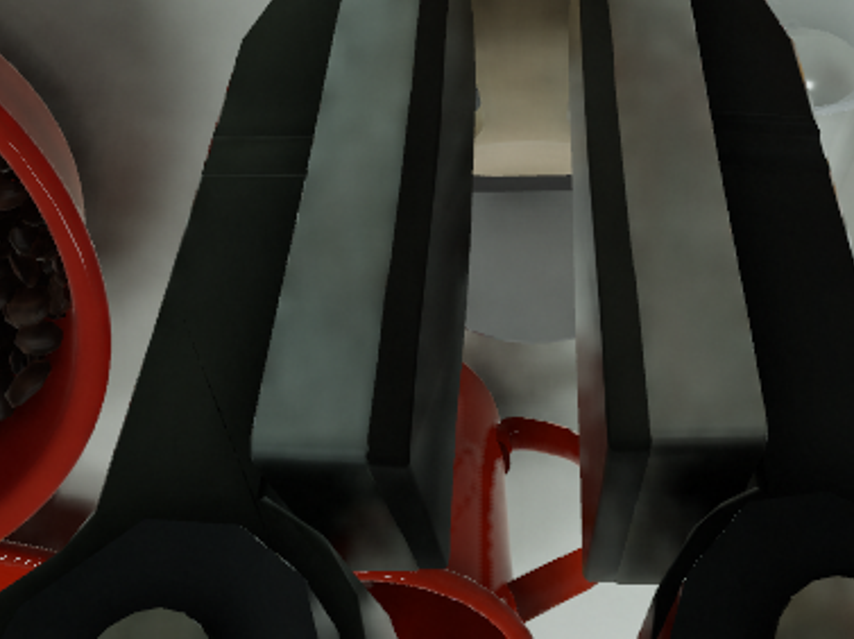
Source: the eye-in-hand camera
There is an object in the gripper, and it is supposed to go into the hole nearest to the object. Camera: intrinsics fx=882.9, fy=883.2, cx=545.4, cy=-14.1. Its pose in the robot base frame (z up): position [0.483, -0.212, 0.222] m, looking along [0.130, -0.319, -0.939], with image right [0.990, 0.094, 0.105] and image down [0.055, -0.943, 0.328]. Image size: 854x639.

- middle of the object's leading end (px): (531, 169)
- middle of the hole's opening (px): (530, 166)
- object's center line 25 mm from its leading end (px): (529, 146)
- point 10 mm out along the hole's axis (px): (527, 175)
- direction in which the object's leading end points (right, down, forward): [0.00, 0.34, 0.94]
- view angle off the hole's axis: 9.4°
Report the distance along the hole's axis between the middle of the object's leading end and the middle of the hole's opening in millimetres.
Unclear from nearly end-on: probably 0 to 10 mm. A side view would help.
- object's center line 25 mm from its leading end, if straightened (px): (521, 195)
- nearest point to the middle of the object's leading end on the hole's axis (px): (529, 168)
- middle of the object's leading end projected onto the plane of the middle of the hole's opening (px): (532, 166)
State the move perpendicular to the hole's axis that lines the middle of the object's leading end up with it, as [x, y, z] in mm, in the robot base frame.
[-0.3, 0.0, -0.1]
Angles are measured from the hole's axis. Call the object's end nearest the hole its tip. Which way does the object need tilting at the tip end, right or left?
Right
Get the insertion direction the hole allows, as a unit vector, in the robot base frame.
[0.18, -0.36, -0.92]
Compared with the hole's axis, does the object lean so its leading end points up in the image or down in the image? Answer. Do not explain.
down
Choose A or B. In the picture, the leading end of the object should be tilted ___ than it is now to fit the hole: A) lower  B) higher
B
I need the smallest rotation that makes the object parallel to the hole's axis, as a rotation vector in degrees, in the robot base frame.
[17, -1, 3]
